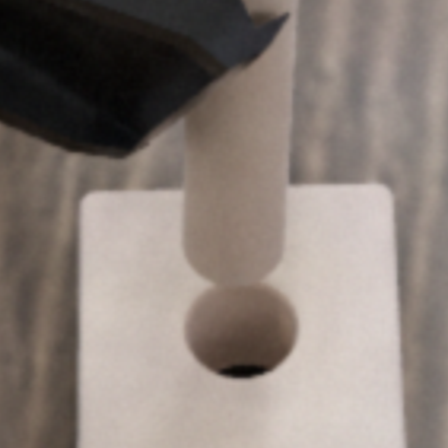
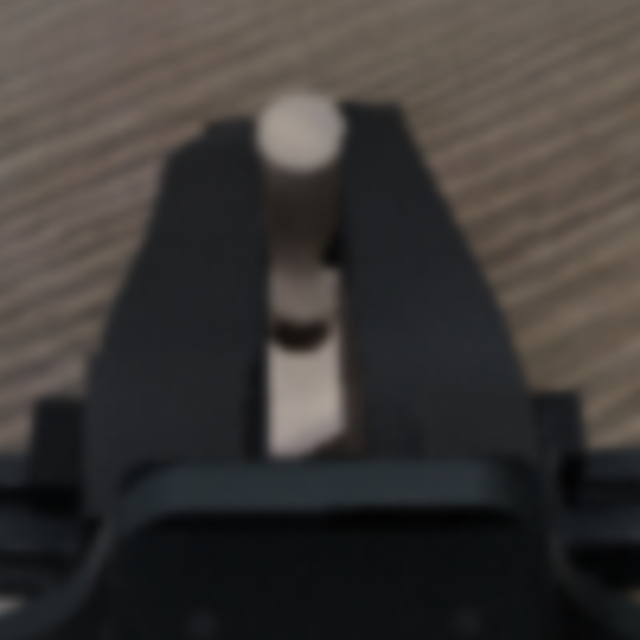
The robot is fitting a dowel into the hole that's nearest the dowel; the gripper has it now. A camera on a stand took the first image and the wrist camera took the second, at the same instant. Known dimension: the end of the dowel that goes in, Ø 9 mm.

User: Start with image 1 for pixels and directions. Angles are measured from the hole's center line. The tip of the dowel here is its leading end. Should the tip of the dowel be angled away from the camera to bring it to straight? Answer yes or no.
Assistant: no
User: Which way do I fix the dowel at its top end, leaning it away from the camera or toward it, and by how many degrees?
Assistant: Away from the camera, 2°
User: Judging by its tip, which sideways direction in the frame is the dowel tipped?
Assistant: Left
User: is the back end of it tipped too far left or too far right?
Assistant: right
